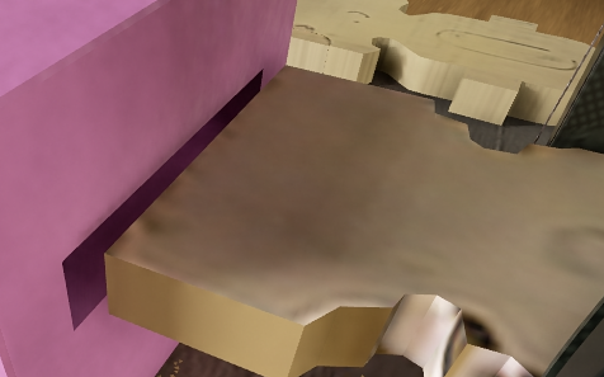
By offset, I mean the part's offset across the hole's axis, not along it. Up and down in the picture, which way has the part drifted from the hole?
Up
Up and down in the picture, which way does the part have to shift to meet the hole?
Down
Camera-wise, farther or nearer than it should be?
Nearer
